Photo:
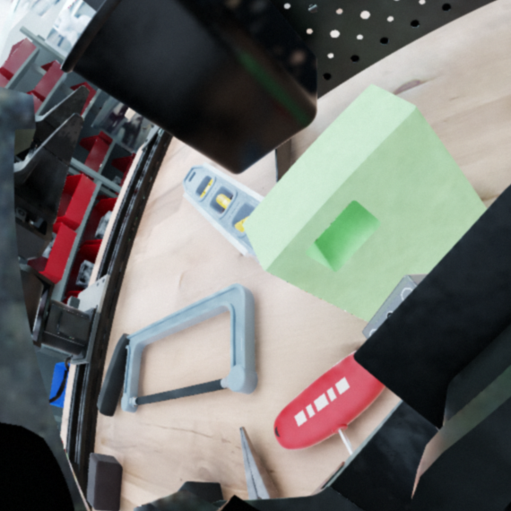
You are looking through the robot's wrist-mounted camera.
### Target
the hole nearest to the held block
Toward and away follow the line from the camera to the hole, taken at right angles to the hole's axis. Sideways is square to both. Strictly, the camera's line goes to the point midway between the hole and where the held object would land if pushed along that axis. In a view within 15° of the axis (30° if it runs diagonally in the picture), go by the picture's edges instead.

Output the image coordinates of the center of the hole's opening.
(344, 237)
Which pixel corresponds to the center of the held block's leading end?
(398, 301)
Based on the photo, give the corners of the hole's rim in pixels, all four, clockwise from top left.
(353, 198), (382, 223), (336, 272), (304, 253)
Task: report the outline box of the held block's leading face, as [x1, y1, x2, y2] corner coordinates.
[359, 271, 436, 332]
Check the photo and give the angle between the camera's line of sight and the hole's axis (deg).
43
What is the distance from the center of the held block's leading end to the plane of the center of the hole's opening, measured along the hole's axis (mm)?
36.7
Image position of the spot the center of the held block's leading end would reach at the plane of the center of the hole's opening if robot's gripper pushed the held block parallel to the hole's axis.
(344, 236)
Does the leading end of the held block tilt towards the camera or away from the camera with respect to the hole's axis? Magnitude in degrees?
13° towards
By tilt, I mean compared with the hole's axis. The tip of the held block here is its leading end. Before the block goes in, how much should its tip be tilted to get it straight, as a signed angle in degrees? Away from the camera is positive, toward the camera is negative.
+13°
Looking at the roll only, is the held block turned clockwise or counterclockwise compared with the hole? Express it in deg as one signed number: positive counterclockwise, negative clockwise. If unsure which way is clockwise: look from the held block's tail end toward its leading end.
+20
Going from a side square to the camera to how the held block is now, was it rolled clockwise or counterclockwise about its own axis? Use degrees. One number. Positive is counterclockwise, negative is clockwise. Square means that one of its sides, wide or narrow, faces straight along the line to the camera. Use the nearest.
+31
